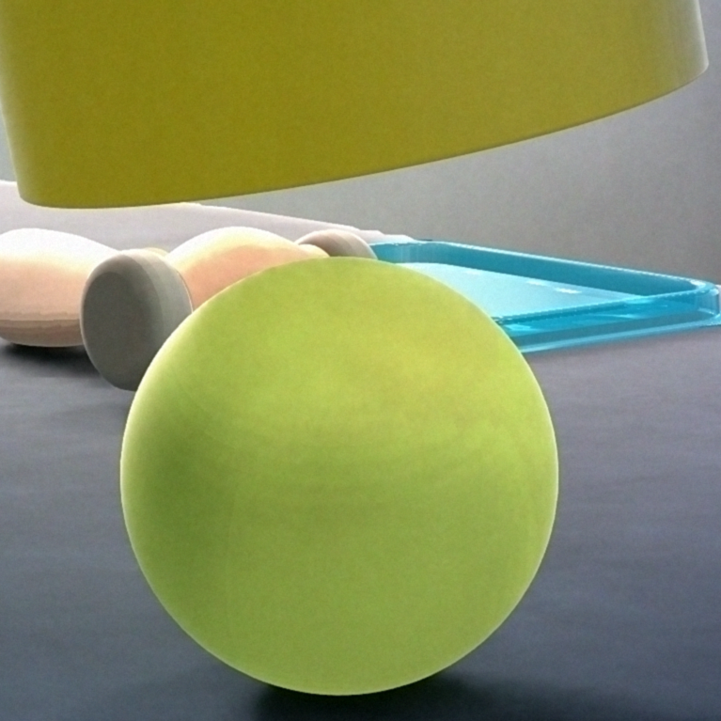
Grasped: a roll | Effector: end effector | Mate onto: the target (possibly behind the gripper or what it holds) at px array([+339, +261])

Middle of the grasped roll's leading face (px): [360, 130]
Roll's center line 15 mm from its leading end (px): [341, 29]
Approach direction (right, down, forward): [0.00, 0.99, 0.17]
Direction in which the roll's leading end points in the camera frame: [0.19, 0.96, 0.19]
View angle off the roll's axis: 83.5 deg
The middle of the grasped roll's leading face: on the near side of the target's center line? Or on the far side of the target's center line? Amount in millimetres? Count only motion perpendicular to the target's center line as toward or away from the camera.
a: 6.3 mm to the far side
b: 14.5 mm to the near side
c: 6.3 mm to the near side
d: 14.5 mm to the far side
a
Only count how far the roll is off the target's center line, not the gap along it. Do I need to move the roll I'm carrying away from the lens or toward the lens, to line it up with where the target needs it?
I need to move it toward the lens.
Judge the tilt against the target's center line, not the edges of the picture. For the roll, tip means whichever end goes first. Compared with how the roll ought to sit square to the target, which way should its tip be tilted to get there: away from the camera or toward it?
Toward it
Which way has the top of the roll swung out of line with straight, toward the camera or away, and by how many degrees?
Toward the camera, 1.7°
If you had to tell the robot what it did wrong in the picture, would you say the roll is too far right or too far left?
I'd say it's too far right.
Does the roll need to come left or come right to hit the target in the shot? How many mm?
Left, 3.0 mm
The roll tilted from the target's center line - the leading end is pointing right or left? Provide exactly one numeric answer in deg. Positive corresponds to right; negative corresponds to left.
10.9
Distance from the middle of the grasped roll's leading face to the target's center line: 7.0 mm
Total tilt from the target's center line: 11.0 deg
